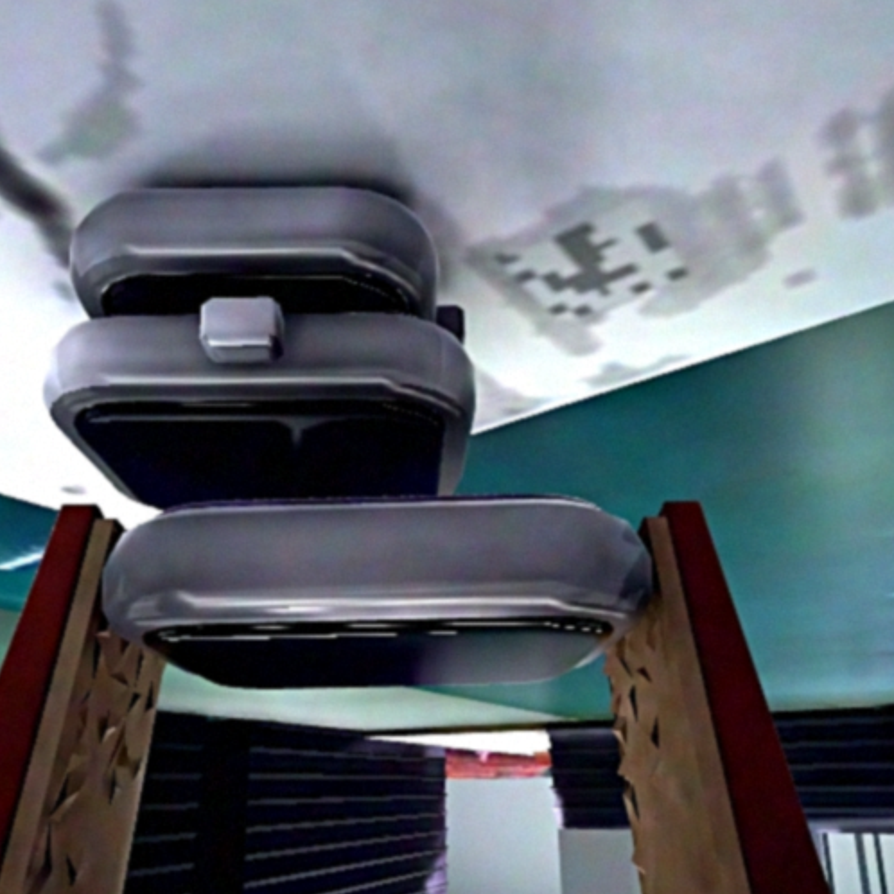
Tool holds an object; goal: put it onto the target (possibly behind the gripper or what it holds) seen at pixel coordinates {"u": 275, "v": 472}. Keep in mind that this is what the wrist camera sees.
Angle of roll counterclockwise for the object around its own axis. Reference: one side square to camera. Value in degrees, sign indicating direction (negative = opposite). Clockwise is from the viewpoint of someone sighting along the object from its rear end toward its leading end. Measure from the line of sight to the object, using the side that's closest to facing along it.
2

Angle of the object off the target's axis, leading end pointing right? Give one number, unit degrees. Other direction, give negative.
0

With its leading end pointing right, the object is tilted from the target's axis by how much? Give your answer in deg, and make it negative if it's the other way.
0

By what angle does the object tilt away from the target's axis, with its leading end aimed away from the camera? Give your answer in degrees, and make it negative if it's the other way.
1

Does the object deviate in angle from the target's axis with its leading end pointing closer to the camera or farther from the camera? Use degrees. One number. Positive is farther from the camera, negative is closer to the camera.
1

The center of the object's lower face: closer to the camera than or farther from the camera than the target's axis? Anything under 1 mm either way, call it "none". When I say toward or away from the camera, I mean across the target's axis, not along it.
closer
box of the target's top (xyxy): [46, 405, 452, 519]
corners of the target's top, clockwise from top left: (46, 409), (452, 405), (437, 516), (150, 519)
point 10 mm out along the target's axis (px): (273, 545)
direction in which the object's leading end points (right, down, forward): [-0.02, -0.97, 0.25]
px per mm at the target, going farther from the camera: 2.9
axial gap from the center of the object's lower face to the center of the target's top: 14 mm
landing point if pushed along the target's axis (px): (380, 425)
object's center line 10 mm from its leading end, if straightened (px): (381, 628)
